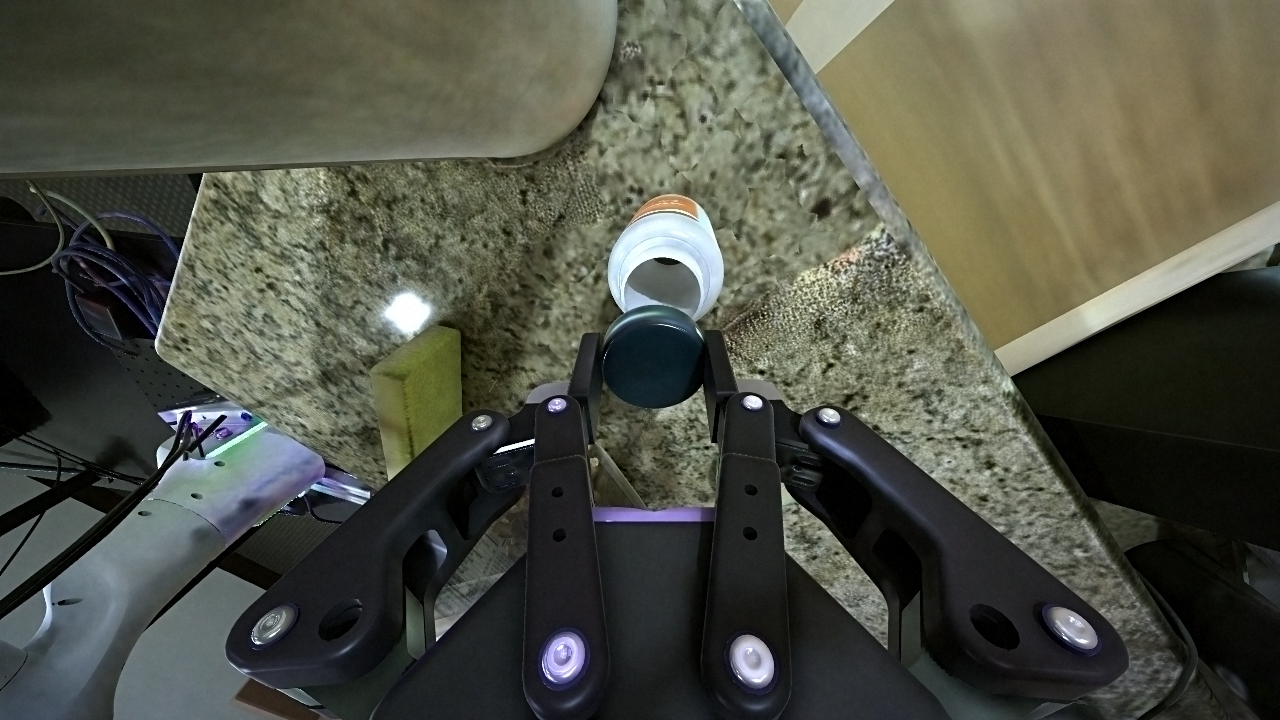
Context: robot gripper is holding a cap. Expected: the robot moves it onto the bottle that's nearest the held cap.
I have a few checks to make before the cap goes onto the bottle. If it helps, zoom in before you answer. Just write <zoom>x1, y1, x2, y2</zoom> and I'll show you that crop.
<zoom>460, 190, 760, 490</zoom>
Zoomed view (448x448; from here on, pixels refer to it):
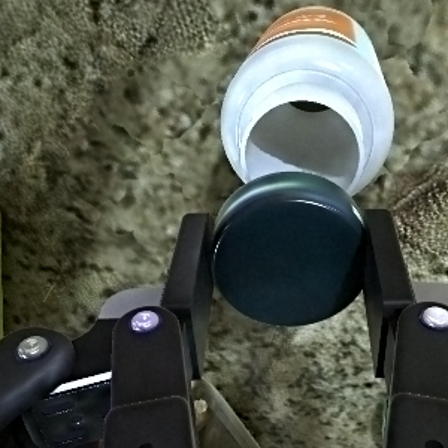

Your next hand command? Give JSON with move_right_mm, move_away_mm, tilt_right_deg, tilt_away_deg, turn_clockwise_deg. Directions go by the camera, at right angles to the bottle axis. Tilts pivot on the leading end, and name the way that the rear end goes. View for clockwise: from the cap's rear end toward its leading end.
{"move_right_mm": 0.1, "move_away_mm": -21.0, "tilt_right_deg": -7, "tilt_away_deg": -4, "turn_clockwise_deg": 0}
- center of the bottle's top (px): (301, 157)
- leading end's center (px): (289, 239)
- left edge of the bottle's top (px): (239, 149)
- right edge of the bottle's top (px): (363, 166)
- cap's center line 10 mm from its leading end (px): (290, 260)
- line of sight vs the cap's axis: 32.8°
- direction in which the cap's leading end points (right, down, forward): [-0.01, -0.56, 0.83]
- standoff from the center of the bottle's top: 5.1 mm
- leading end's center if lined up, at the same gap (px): (300, 165)
